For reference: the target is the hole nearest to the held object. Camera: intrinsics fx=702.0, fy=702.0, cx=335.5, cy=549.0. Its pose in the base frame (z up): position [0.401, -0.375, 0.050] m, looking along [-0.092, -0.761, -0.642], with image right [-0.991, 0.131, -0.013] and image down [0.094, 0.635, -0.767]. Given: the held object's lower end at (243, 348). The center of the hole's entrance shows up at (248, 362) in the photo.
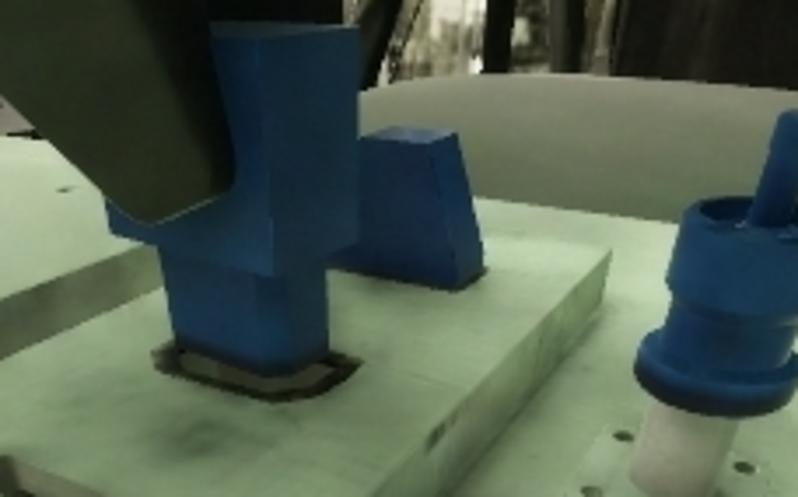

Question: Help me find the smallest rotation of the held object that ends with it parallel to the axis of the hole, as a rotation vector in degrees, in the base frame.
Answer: [0, 0, 0]

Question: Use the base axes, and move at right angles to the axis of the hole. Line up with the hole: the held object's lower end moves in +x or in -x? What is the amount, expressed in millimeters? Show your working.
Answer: Move right ≈ 0.4 mm, along [-1.00, -0.01, 0.00]
Move away from the camera ≈ 4.6 mm, along [0.01, -1.00, 0.00]
x: 0.4 × -1.0 + 4.6 × 0.01 = -0.4 mm
=> -x, 0.4 mm

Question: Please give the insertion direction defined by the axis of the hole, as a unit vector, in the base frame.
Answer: [0.00, 0.00, -1.00]

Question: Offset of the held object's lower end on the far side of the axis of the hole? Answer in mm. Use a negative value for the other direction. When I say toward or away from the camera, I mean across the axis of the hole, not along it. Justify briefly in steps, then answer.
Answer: Leading end at (243, 348), hole at (248, 362)
Gap along the axis ≈ 3.8 mm
Pushed straight in, it lands at (247, 381)
Its miss has a component of 18.7 px toward the camera
Scale that way ≈ 4.05 px/mm
Offset = 18.7 / 4.05 = 4.6 mm
=> -4.6

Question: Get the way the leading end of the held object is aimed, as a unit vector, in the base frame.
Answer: [-0.01, -0.01, -1.00]

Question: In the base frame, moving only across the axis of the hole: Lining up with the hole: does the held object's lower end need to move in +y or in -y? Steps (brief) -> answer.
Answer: Move right ≈ 0.4 mm, along [-1.00, -0.01, 0.00]
Move away from the camera ≈ 4.6 mm, along [0.01, -1.00, 0.00]
y: 0.4 × -0.01 + 4.6 × -1.0 = -4.6 mm
=> -y

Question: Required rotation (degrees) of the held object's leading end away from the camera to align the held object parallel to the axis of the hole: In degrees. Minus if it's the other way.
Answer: 0

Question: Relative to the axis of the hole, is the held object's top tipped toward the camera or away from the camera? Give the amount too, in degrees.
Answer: 0°

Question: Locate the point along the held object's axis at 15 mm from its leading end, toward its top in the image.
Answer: (226, 189)

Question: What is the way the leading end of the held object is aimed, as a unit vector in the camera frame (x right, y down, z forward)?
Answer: [0.02, 0.76, 0.65]

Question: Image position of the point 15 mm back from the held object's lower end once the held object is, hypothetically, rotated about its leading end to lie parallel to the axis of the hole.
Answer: (227, 189)
